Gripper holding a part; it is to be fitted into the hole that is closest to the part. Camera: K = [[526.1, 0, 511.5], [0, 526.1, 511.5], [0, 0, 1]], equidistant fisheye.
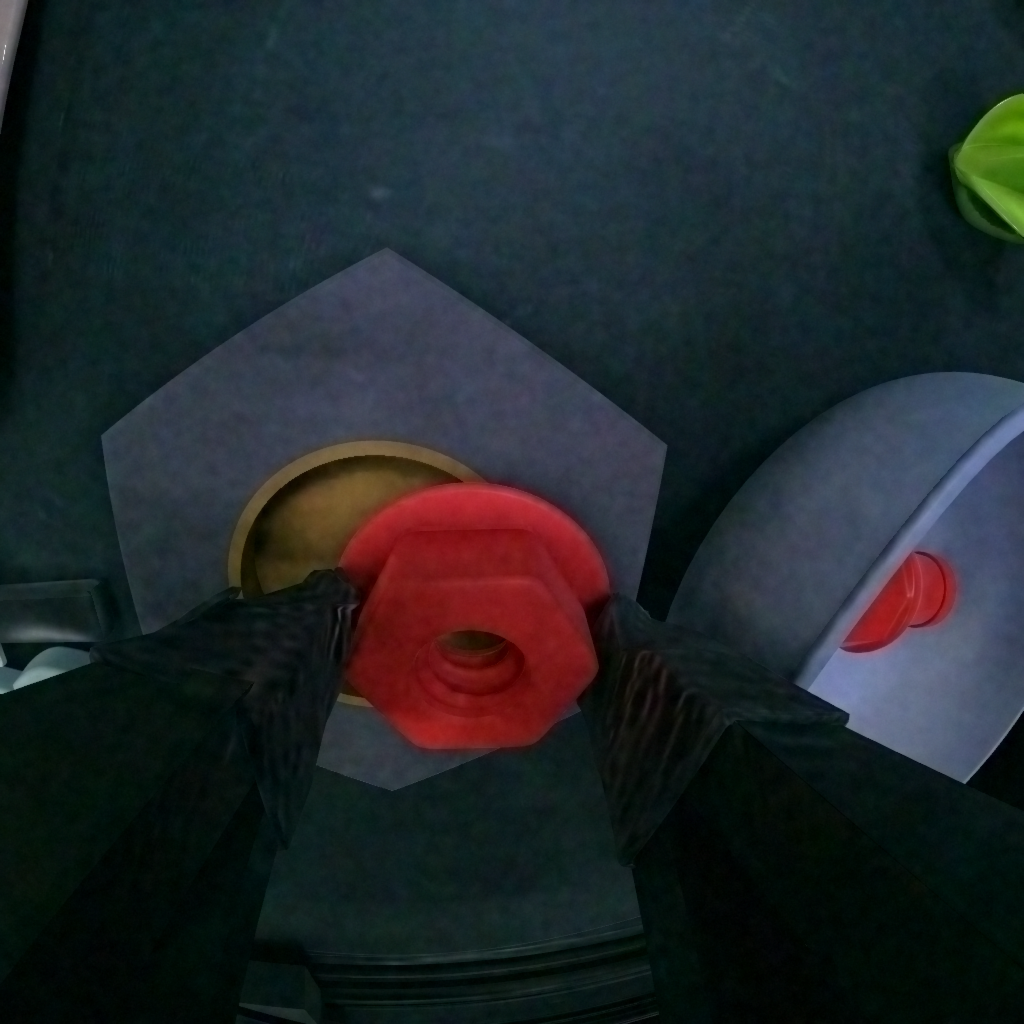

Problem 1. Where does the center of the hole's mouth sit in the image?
(379, 593)
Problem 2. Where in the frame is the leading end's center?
(471, 608)
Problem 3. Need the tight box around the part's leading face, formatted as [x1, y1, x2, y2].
[336, 479, 607, 704]
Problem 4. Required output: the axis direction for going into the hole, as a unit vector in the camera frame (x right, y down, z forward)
[-0.19, -0.39, 0.90]
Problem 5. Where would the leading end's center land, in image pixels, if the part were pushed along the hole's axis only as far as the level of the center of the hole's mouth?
(466, 586)
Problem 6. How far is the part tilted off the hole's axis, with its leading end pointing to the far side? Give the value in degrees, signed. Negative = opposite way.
-2
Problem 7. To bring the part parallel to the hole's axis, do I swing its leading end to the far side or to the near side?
far side
